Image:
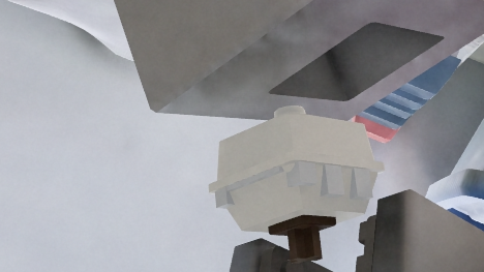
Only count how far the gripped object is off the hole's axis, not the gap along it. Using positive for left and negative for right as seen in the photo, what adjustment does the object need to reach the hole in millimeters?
-9.8 mm
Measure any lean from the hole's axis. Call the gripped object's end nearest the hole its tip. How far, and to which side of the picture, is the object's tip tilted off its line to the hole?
14° to the right
